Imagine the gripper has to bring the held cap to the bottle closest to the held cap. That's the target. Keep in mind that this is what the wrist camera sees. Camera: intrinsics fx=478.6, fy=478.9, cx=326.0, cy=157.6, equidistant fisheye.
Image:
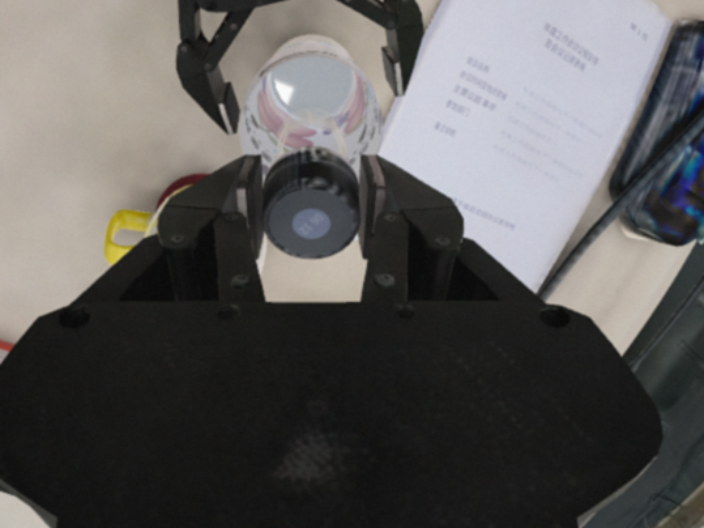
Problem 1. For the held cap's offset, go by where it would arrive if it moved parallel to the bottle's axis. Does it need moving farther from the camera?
No.

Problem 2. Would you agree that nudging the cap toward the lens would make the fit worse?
No

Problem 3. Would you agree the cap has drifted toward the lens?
No

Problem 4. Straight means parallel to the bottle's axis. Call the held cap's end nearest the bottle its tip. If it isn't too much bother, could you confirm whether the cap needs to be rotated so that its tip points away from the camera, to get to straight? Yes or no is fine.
Yes

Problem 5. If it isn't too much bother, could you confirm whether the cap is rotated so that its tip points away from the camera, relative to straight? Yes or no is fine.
No
